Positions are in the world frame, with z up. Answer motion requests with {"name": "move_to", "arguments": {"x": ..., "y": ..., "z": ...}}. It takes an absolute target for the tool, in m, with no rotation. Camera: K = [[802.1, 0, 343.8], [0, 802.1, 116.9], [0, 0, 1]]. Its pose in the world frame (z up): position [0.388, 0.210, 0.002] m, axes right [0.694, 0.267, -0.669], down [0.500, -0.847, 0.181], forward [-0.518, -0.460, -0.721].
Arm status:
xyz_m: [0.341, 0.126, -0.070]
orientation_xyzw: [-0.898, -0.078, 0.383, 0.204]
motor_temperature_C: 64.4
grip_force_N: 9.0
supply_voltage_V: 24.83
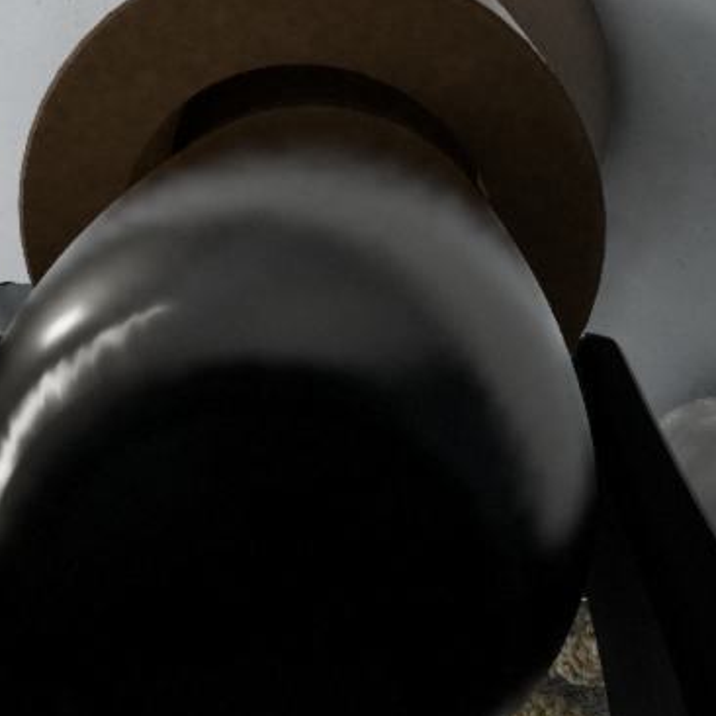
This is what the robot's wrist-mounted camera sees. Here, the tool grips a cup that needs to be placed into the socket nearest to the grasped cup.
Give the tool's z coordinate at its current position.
-0.070 m
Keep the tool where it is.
{"name": "move_to", "arguments": {"x": 0.341, "y": 0.126, "z": -0.070}}
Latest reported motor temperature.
64.4 C
